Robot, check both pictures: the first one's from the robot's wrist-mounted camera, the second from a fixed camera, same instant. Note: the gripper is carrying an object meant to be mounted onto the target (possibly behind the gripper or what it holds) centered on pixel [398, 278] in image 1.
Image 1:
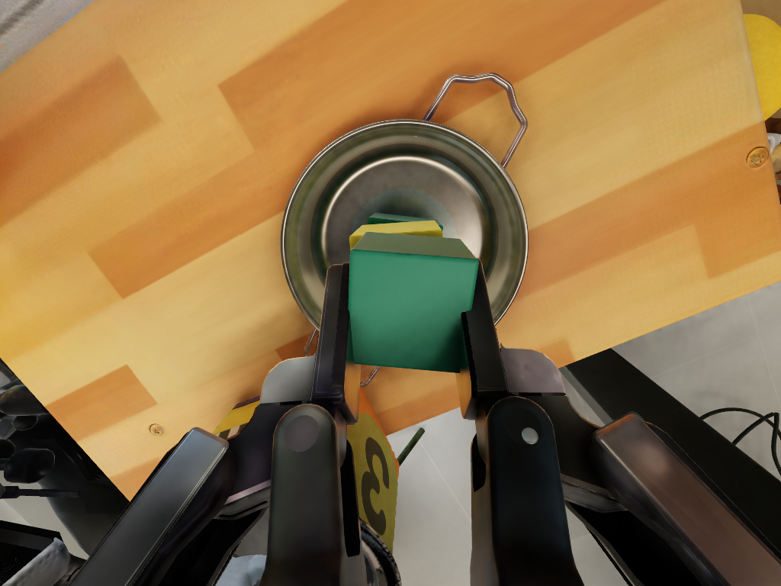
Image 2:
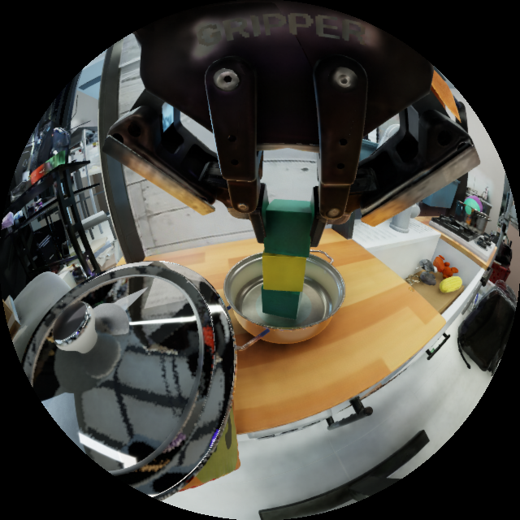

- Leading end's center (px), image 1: (408, 280)
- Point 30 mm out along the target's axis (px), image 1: (394, 311)
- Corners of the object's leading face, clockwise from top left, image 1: (365, 231), (461, 238), (449, 327), (361, 319)
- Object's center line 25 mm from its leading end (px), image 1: (408, 308)
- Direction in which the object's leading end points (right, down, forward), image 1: [0.05, -0.31, 0.95]
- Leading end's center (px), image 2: (289, 245)
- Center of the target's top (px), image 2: (285, 246)
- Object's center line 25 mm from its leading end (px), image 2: (290, 210)
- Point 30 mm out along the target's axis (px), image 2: (285, 204)
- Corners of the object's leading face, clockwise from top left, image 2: (274, 234), (311, 238), (308, 258), (264, 253)
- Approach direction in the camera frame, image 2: [0.04, 0.85, 0.53]
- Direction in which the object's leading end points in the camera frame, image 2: [0.05, 0.84, 0.54]
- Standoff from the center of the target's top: 0.0012 m
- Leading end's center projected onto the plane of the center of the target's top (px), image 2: (289, 246)
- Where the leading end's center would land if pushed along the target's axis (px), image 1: (408, 279)

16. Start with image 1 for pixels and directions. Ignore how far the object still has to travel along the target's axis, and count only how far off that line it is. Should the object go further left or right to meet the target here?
left

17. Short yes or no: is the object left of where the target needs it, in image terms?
No

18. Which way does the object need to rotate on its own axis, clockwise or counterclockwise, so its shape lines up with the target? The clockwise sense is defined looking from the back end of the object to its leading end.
Counterclockwise

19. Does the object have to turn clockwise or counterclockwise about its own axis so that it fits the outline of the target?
Counterclockwise

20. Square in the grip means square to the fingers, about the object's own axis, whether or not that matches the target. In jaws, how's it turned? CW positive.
+7°

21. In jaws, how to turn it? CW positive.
-7°

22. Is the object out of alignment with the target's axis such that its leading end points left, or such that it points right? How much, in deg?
0°

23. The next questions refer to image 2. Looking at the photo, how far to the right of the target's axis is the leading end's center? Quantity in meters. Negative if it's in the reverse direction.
0.0033
